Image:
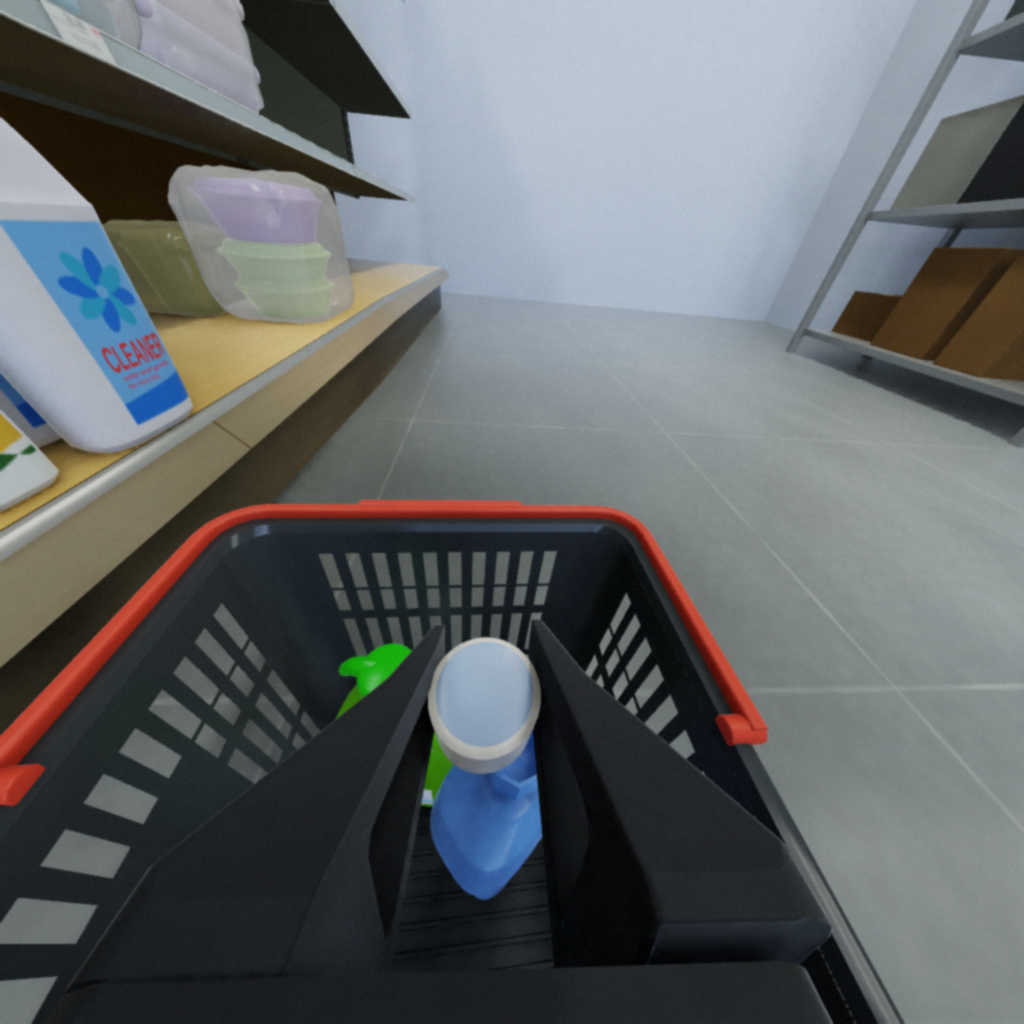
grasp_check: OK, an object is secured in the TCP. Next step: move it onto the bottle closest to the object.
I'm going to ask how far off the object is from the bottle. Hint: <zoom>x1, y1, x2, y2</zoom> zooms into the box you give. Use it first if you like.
<zoom>360, 680, 570, 890</zoom>
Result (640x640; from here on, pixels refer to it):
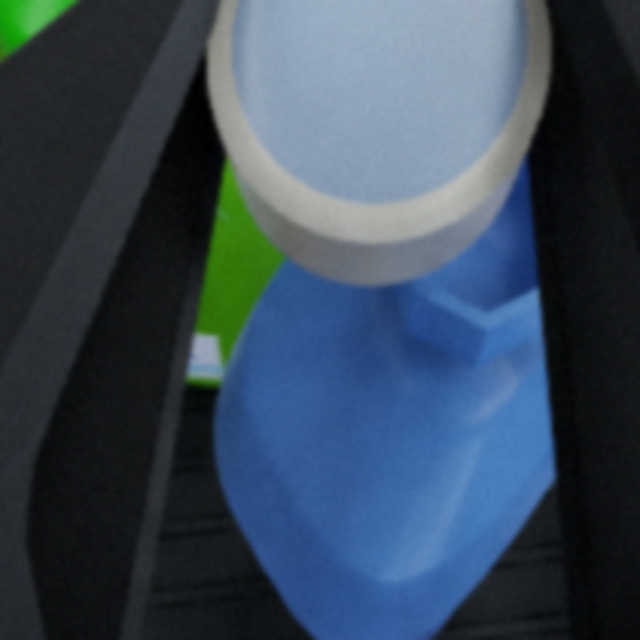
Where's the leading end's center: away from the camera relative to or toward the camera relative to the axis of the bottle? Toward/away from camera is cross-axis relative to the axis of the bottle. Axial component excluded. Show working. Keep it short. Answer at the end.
Leading end at (379, 103), bottle at (485, 205)
Gap along the axis ≈ 35.1 mm
Pushed straight on, it lands at (372, 220)
Its miss has a component of 38.8 px toward the camera
Scale that way ≈ 9.56 px/mm
Offset = 38.8 / 9.56 = 4.1 mm
Answer: toward
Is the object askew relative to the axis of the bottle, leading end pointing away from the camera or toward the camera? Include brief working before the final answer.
Leading end at (379, 103)
20 mm back along its center line: (381, 33)
If it were straight, that would be at (384, 11)
The difference has a component of 22.1 px toward the camera
At about 11.85 px/mm, that's 22.1 / 11.85 = 1.9 mm
Its rear end leans asin(1.9 / 20) = 5° that way, so its leading end points away from the camera
Answer: away
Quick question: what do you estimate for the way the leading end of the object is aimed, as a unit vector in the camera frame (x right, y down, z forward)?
[-0.07, 0.72, 0.69]
